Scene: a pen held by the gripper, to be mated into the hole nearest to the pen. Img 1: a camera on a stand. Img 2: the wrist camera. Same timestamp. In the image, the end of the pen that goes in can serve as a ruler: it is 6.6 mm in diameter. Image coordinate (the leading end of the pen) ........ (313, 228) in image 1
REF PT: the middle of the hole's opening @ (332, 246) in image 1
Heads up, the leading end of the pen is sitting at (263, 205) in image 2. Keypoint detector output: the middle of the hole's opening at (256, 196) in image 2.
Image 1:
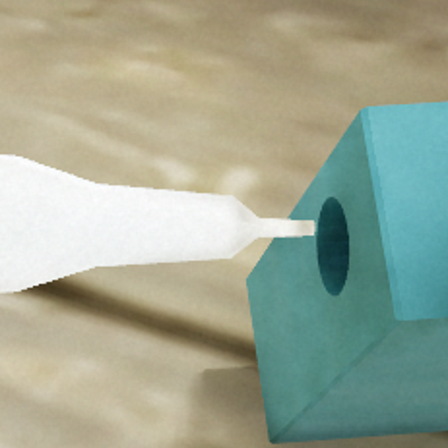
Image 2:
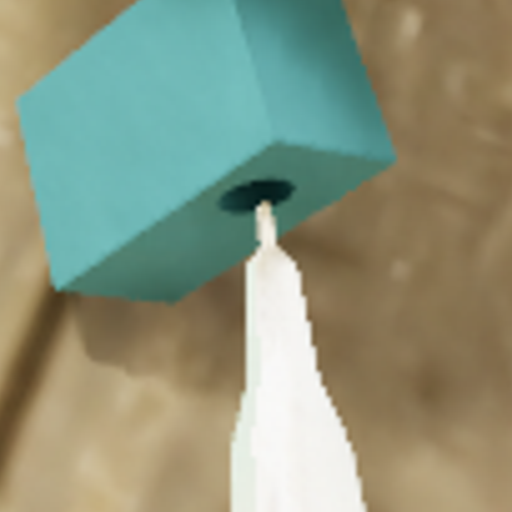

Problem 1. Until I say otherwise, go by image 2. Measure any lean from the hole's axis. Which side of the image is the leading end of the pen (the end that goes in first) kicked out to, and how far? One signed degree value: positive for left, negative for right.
-9.2°
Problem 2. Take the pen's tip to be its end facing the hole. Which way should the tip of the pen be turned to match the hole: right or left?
Left
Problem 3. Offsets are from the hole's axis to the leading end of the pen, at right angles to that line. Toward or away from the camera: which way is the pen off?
Toward the camera
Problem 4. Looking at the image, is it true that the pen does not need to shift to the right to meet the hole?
Yes
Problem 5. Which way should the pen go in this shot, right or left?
It should go left.
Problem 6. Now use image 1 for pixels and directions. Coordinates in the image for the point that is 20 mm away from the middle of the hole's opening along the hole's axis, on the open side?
(129, 260)
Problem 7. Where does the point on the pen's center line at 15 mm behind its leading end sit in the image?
(156, 226)
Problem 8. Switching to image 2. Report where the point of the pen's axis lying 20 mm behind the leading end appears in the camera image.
(282, 372)
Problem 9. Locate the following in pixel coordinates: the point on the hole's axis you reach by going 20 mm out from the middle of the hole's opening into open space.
(301, 356)
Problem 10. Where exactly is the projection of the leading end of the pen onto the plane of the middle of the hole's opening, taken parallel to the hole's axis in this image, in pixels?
(258, 188)
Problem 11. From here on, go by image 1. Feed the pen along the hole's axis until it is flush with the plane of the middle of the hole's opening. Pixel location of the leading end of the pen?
(336, 226)
